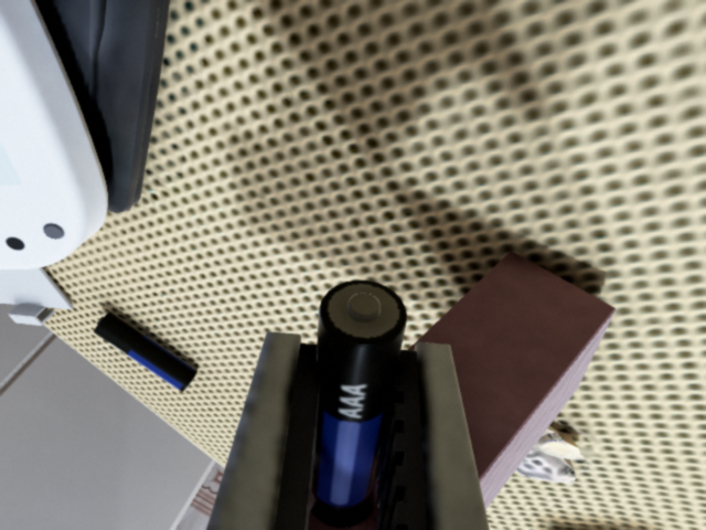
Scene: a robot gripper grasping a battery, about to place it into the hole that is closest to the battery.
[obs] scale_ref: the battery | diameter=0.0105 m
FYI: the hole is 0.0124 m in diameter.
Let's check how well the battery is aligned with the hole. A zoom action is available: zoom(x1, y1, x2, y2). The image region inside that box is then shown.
zoom(260, 280, 510, 530)
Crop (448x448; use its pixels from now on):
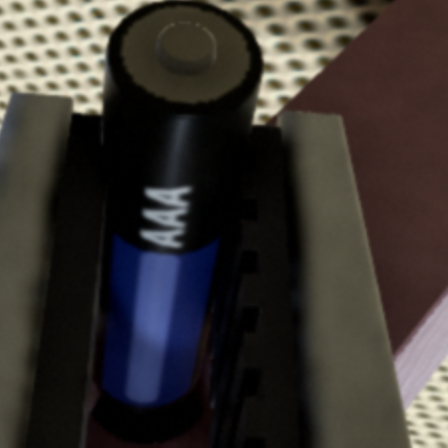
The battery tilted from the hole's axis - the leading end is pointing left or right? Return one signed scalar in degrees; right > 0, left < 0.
-4
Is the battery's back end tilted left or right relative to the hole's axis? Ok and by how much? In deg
4 degrees right
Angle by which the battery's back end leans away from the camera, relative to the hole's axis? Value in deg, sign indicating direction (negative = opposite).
1
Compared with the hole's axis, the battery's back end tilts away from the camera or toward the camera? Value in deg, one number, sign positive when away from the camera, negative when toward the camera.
1
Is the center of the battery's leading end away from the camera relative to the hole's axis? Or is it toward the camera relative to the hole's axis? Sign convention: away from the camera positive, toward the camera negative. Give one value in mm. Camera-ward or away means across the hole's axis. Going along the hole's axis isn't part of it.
0.1
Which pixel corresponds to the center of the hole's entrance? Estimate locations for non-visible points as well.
(147, 377)
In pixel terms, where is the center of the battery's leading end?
(144, 362)
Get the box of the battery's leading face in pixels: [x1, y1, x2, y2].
[87, 310, 200, 417]
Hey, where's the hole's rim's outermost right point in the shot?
(212, 375)
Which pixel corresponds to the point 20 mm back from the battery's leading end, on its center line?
(159, 245)
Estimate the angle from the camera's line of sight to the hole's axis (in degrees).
24
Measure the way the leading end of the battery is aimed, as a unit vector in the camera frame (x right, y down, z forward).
[-0.08, 0.72, 0.69]
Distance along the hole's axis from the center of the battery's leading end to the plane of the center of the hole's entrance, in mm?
2.9 mm
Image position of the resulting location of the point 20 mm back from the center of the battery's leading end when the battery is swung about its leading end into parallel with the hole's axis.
(142, 250)
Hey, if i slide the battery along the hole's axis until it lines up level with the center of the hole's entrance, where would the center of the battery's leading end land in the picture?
(144, 375)
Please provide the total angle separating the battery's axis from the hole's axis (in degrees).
4
